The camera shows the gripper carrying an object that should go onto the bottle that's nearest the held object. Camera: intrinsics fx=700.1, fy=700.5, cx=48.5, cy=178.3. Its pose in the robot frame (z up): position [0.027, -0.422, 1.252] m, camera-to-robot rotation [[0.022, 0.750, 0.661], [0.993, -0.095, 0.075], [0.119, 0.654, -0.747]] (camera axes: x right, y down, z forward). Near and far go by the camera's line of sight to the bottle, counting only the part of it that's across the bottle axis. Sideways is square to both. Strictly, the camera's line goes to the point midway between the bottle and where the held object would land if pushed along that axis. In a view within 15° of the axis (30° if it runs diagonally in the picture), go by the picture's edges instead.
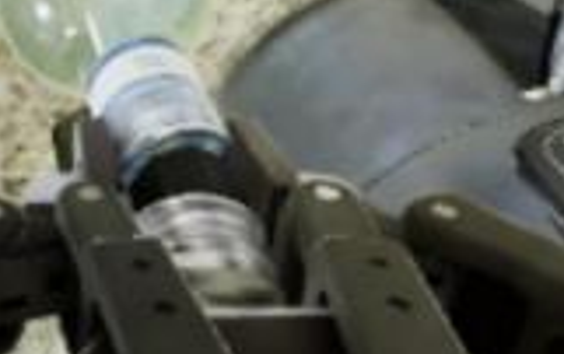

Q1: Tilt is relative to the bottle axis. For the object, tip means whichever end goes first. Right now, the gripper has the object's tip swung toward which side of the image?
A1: Right
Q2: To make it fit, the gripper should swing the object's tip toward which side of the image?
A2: Left
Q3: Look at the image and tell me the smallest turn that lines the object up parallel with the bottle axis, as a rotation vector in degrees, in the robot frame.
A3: [-6, 0, 0]
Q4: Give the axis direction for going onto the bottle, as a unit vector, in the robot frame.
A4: [0.00, 0.00, -1.00]
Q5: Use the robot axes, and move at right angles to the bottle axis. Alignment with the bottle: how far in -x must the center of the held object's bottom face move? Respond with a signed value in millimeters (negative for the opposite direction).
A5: -3.4
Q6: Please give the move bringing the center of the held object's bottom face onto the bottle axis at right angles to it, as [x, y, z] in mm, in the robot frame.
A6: [3.4, 4.4, 0.0]
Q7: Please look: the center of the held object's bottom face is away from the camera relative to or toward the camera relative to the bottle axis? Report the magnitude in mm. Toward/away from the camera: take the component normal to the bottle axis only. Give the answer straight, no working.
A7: 4.7 mm toward
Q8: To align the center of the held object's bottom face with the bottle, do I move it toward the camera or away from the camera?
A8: Away
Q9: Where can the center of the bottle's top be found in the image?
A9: [198, 233]
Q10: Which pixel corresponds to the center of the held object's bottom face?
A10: [188, 246]
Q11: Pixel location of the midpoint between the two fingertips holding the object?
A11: [161, 151]
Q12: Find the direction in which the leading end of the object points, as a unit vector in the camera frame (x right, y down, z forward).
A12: [-0.01, -0.66, 0.75]
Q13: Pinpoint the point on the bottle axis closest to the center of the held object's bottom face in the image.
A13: [207, 255]
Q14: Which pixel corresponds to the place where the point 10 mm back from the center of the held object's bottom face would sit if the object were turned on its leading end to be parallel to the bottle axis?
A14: [202, 284]
